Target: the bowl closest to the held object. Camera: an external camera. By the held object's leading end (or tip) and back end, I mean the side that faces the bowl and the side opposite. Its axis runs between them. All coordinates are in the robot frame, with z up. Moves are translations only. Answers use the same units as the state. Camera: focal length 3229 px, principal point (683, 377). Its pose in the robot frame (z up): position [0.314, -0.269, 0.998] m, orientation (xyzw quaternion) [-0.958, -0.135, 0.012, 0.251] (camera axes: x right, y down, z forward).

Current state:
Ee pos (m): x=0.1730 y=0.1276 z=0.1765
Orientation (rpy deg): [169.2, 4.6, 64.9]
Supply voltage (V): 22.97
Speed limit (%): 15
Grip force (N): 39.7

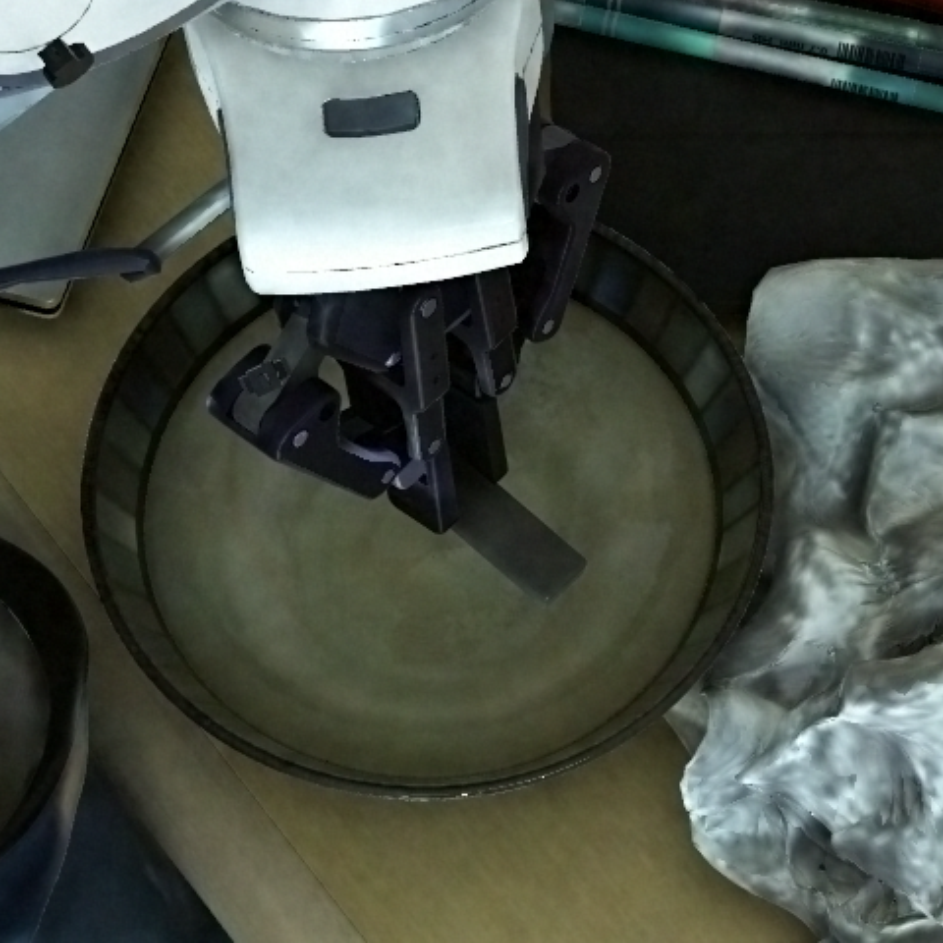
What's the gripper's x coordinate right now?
0.1730 m
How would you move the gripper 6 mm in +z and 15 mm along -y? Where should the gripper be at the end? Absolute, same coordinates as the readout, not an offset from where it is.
x=0.1730 y=0.1126 z=0.1825
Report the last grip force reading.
39.7 N
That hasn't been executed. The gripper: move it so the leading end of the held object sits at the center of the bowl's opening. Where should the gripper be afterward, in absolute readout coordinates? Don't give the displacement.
x=0.1560 y=0.1396 z=0.1682
